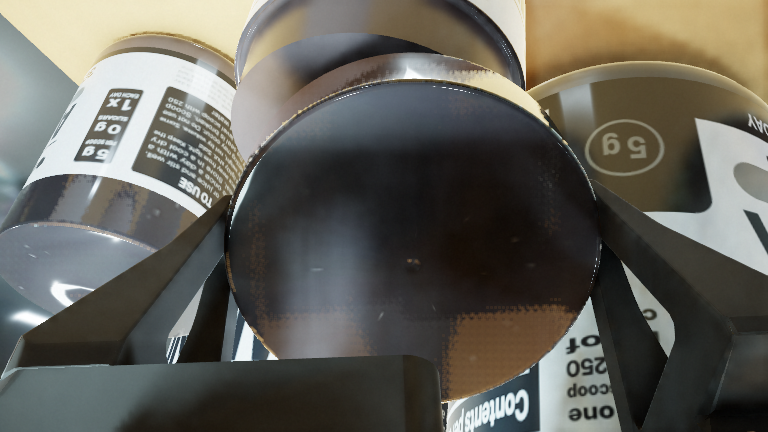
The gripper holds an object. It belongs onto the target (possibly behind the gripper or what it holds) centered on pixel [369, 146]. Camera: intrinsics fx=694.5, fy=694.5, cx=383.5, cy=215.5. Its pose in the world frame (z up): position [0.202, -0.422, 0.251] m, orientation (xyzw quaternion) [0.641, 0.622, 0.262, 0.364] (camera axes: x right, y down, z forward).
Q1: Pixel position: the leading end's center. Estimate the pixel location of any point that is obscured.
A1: (409, 218)

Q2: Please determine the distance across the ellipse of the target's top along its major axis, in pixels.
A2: 284 px

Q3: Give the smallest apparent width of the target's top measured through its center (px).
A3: 193 px

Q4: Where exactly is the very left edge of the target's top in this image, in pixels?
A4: (230, 126)

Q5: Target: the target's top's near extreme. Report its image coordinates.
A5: (381, 34)

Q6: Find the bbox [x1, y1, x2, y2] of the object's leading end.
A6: [240, 53, 577, 351]

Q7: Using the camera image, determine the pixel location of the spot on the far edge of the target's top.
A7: (360, 227)

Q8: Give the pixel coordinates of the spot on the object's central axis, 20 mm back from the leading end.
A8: (411, 256)

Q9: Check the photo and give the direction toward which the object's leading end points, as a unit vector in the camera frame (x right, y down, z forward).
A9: [0.00, -0.46, 0.89]

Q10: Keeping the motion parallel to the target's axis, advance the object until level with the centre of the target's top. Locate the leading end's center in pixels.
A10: (417, 151)

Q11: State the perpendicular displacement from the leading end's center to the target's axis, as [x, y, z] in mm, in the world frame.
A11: [-1.5, -14.2, 0.0]

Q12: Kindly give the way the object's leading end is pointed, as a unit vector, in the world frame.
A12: [0.42, -0.15, -0.89]

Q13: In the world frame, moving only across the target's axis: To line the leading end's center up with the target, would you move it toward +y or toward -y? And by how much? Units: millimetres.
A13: -y, 14 mm

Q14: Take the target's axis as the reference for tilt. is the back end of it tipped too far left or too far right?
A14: right

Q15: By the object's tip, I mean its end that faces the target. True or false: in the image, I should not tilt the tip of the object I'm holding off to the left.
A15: True

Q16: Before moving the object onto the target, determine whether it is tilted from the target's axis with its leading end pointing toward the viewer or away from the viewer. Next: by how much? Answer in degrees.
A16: away, 26 degrees

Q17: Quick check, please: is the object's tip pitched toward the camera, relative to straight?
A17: No

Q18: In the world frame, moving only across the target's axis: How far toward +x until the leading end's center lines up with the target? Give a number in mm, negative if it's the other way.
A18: -2
